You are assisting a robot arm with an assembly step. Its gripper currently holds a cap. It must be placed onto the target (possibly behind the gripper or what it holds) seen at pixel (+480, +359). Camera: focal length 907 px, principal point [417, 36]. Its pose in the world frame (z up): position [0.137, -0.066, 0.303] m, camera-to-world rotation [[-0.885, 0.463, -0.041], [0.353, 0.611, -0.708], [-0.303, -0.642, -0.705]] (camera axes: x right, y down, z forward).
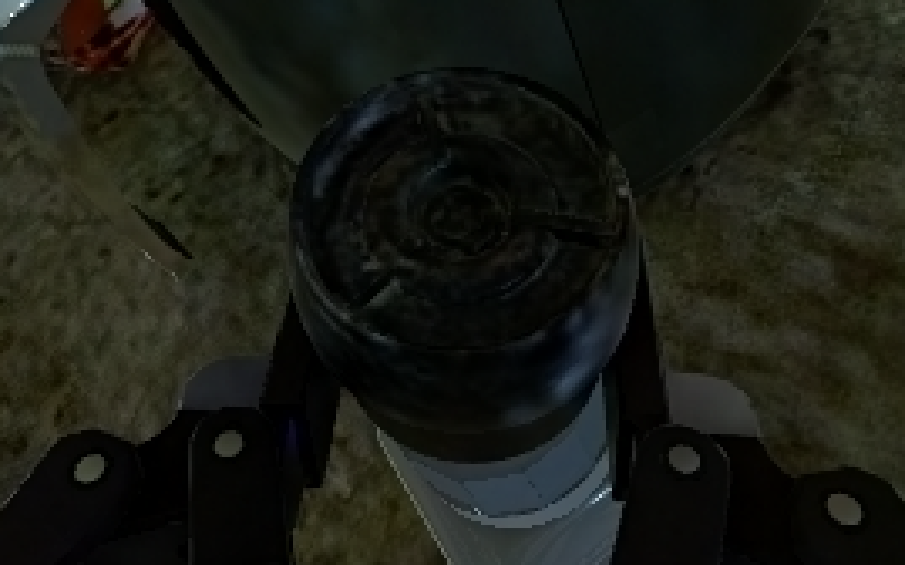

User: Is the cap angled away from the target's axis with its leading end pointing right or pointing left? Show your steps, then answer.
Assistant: Leading end at [471, 328]
30 mm back along its center line: [463, 237]
If it were straight, that would be at [419, 246]
The difference has a component of 42.6 px right
At about 6.35 px/mm, that's 42.6 / 6.35 = 6.7 mm
Its tail end leans asin(6.7 / 30) = 13° that way, so its leading end points left
Answer: left
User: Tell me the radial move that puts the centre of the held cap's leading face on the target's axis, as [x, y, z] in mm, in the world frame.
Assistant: [1.1, 3.2, 0.0]
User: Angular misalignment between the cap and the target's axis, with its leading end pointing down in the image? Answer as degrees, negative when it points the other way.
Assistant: 2
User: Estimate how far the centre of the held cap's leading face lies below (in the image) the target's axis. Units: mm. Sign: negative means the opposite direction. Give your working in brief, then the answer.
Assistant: Leading end at [471, 328], target at [480, 359]
Gap along the axis ≈ 5.7 mm
Pushed straight on, it lands at [479, 341]
Its miss has a component of 18.5 px up in the image
Scale that way ≈ 5.42 px/mm
Offset = 18.5 / 5.42 = 3.4 mm
Answer: -3.4
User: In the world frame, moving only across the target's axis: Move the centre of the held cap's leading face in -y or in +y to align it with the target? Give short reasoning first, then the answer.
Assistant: Move right ≈ 0.1 mm, along [-0.93, 0.37, 0.00]
Move down in the image ≈ 3.4 mm, along [0.37, 0.93, 0.00]
y: 0.1 × 0.37 + 3.4 × 0.93 = 3.2 mm
Answer: +y
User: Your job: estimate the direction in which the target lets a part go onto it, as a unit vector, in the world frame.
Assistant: [0.00, 0.00, -1.00]
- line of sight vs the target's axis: 26°
